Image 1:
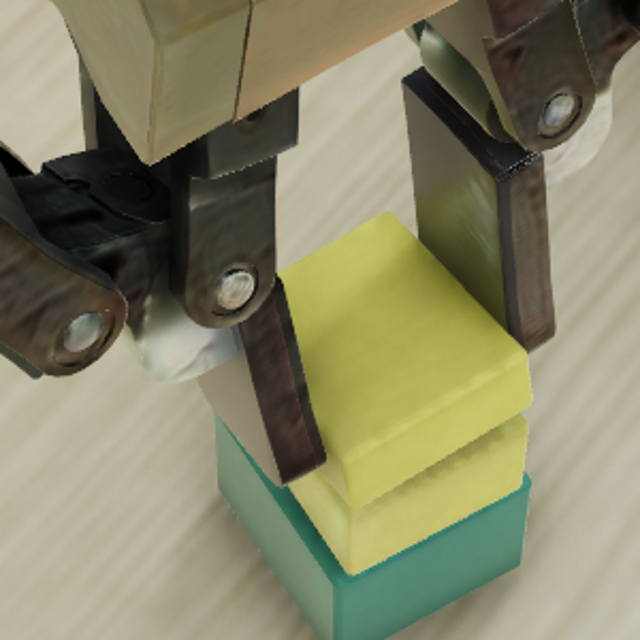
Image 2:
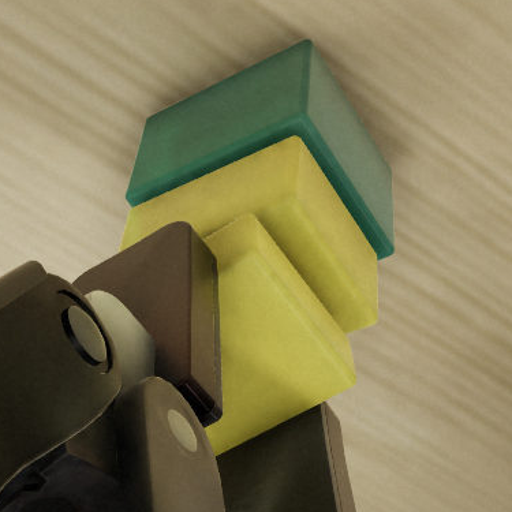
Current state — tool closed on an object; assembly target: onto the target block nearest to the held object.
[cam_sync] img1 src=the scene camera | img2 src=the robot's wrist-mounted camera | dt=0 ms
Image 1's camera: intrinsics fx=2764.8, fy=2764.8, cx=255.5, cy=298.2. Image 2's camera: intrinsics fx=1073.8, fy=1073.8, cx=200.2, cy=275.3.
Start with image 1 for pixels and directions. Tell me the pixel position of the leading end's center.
[377, 383]
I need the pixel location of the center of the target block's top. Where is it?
[378, 381]
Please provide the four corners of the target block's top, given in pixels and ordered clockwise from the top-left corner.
[226, 338], [404, 250], [534, 425], [350, 520]
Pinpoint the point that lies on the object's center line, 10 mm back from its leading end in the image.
[367, 333]
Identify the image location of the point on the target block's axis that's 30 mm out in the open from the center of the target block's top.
[382, 253]
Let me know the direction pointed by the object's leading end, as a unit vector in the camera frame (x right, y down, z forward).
[0.15, 0.65, 0.74]
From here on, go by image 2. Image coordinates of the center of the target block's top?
[245, 300]
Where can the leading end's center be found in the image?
[211, 327]
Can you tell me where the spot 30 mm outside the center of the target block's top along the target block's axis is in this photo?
[226, 451]
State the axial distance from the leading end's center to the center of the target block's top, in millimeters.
6.8
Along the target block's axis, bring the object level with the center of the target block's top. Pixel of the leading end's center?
[215, 296]
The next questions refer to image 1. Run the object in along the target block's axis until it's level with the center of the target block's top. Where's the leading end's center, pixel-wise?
[376, 410]
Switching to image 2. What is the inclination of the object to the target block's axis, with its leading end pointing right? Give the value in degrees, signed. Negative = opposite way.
-6
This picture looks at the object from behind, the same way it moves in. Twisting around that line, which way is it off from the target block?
Counterclockwise.
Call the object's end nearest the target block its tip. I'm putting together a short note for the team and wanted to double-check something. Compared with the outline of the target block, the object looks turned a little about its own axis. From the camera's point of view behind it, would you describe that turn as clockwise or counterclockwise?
Counterclockwise
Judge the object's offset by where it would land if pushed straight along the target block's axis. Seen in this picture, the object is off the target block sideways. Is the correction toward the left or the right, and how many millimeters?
Toward the right, 4.5 mm
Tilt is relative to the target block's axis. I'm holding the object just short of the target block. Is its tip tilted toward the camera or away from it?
Away from the camera.
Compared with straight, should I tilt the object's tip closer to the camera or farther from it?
Closer to the camera.
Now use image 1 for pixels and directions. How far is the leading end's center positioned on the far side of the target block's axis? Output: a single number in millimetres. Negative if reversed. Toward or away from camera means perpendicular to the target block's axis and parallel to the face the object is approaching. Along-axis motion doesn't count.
-4.6
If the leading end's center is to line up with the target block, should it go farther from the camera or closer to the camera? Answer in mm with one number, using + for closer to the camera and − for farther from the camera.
-4.6
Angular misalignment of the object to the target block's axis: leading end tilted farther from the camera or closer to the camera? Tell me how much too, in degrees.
7 degrees closer
